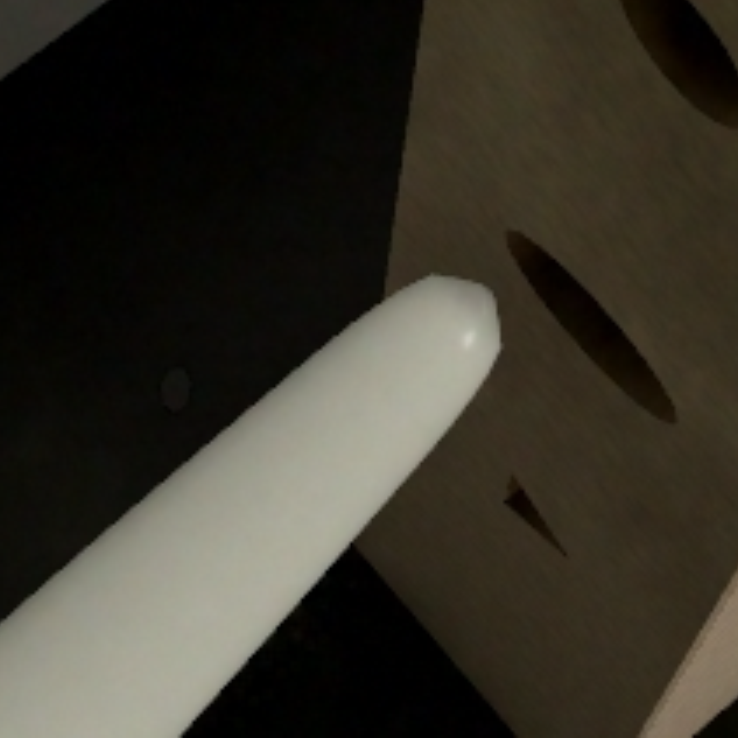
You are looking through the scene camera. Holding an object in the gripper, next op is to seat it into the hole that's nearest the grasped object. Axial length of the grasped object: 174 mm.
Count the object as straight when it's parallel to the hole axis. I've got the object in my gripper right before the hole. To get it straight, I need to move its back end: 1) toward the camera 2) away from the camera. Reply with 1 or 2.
1
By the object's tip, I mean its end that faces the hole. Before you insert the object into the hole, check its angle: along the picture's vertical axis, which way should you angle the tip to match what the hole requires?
Down
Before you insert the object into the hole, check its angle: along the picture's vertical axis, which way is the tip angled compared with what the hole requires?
Up
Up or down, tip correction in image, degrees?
Down 7.4°
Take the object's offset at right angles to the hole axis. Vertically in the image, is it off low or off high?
High
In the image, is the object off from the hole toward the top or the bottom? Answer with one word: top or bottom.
top
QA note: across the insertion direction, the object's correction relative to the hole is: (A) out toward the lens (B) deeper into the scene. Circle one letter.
A
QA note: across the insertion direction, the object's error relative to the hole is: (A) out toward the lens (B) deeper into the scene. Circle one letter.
B
